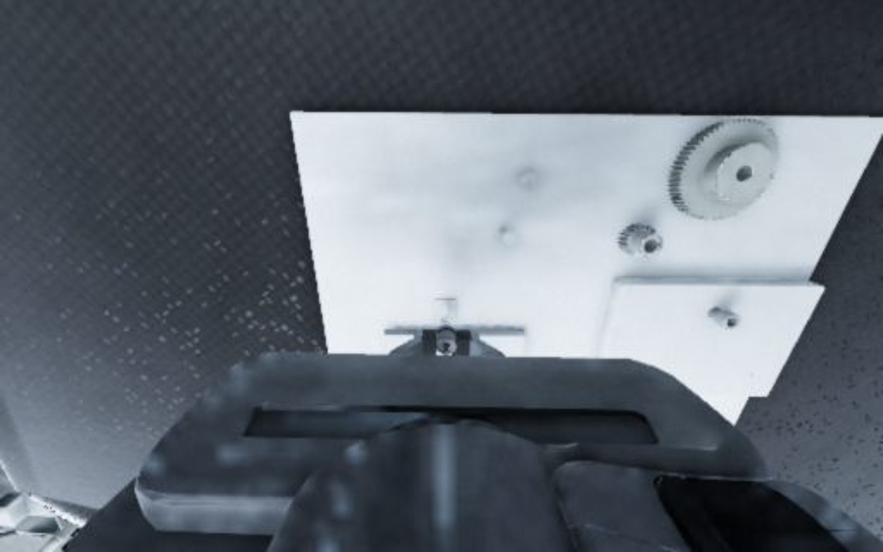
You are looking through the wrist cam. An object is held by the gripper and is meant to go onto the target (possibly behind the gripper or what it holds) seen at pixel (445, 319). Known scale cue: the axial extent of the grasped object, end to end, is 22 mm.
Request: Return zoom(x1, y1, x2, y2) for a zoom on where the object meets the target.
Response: zoom(360, 220, 540, 400)
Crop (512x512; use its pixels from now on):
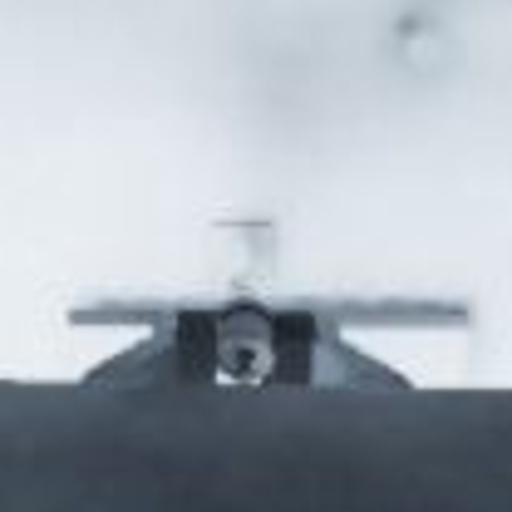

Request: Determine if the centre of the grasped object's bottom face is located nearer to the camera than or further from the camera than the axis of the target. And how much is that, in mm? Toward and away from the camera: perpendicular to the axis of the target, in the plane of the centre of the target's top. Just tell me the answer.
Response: further, 0.1 mm
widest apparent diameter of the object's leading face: 61 px
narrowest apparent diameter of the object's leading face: 50 px
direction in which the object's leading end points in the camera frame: [0.02, -0.43, 0.90]

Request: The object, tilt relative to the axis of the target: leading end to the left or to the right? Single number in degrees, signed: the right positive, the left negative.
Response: 1

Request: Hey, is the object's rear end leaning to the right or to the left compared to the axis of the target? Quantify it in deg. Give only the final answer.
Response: left, 1°

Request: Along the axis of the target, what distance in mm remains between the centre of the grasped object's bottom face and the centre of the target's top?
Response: Unclear at this size: about 11 to 34 mm. A closer look would settle it.
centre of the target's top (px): x=243, y=280
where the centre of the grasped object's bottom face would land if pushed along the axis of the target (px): x=244, y=280
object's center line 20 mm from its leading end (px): x=245, y=375
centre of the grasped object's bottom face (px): x=245, y=320
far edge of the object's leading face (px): x=245, y=345

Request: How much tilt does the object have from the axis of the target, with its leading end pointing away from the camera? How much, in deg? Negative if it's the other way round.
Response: -4
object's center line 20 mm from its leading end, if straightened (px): x=246, y=370
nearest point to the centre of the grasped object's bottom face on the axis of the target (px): x=243, y=320
